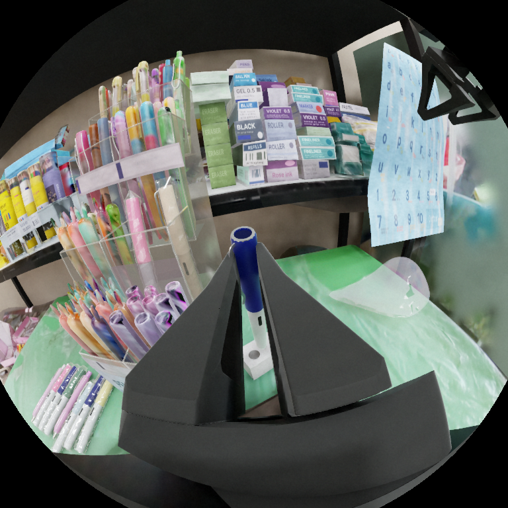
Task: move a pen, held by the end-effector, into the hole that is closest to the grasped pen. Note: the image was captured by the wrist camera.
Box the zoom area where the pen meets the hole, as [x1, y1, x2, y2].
[210, 310, 310, 410]
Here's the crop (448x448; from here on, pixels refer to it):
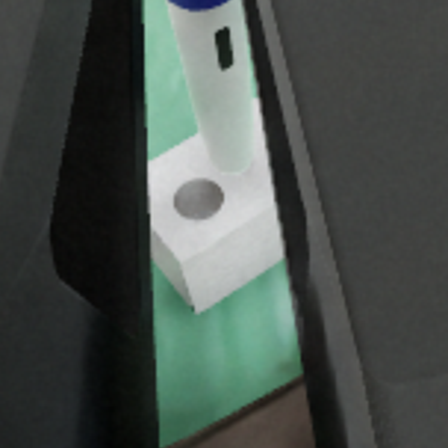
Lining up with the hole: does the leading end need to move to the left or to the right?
left
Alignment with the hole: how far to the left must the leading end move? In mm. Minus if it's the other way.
+9.5
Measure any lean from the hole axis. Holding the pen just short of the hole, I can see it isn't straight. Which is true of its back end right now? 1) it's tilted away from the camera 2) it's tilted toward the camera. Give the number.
2
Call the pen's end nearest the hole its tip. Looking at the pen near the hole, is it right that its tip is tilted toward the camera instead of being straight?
No
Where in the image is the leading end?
(232, 158)
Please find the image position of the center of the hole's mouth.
(198, 199)
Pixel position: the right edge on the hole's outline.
(223, 194)
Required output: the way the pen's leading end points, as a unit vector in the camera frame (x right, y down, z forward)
[0.09, 0.73, 0.68]
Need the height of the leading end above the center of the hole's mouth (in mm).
16.9
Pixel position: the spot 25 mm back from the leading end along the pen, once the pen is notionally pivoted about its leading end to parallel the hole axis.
(220, 92)
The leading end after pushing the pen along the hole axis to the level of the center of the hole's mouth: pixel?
(238, 196)
